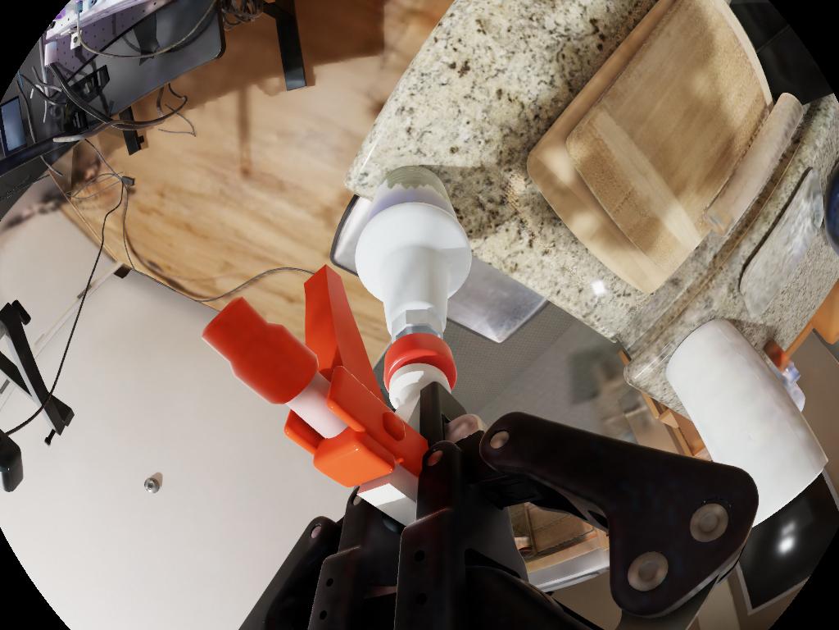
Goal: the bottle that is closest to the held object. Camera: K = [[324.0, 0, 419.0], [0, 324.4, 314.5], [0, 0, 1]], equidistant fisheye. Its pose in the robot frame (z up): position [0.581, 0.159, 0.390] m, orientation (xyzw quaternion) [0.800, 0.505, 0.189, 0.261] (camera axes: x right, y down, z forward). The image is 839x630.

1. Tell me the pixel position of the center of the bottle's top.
(417, 343)

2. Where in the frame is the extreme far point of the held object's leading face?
(420, 388)

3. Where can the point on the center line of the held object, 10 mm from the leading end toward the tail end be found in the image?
(420, 374)

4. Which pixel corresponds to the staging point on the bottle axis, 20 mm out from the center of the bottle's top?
(419, 372)

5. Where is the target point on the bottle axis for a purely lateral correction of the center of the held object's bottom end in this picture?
(418, 359)

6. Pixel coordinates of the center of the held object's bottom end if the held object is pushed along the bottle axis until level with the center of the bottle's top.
(417, 345)

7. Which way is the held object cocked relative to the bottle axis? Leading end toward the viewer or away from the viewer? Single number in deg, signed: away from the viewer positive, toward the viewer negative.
11.4

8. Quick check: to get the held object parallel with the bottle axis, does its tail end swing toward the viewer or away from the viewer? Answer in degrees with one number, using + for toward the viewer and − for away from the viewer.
-11.4

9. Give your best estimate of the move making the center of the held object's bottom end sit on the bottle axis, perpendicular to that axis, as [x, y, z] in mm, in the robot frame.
[-1.8, 0.6, 0.0]

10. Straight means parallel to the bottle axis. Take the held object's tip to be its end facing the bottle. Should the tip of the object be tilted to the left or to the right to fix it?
The tip should be tilted to the right.

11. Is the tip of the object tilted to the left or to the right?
The tip is tilted to the left.

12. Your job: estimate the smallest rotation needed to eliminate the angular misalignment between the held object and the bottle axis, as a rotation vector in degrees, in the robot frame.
[6, 10, 0]

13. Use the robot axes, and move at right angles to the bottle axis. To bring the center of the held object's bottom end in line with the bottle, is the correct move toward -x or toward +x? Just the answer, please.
-x

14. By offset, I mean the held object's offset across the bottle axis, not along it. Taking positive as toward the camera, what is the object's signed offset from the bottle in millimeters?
-1.9 mm

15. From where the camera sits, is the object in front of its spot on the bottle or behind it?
behind
